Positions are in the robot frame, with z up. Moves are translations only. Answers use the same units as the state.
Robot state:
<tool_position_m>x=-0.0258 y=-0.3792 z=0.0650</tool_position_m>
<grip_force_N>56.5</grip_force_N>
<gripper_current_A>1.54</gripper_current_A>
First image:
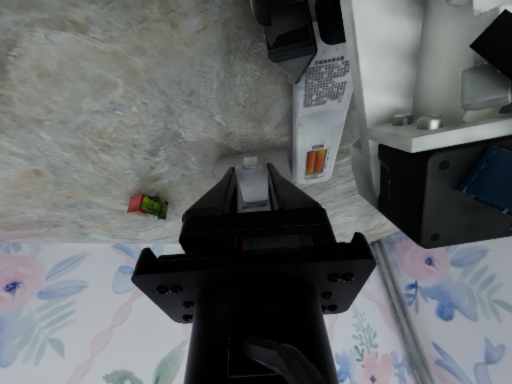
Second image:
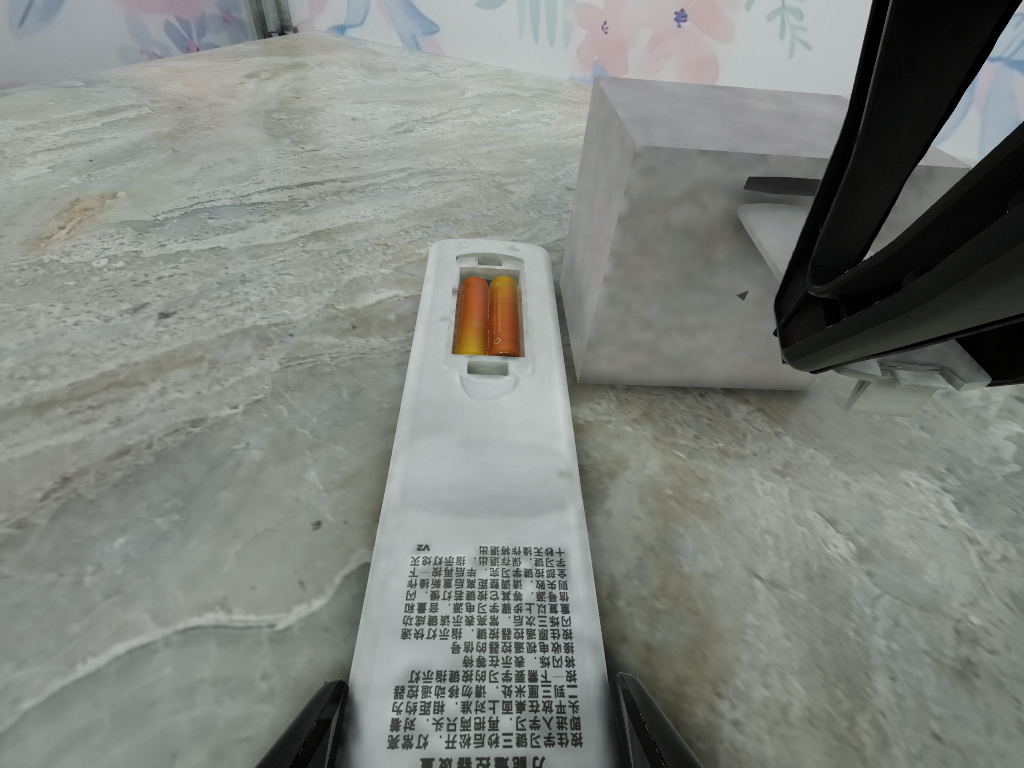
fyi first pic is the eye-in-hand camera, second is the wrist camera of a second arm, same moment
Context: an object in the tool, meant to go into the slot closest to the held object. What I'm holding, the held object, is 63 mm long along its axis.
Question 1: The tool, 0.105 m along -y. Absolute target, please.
x=-0.0258 y=-0.4842 z=0.0650
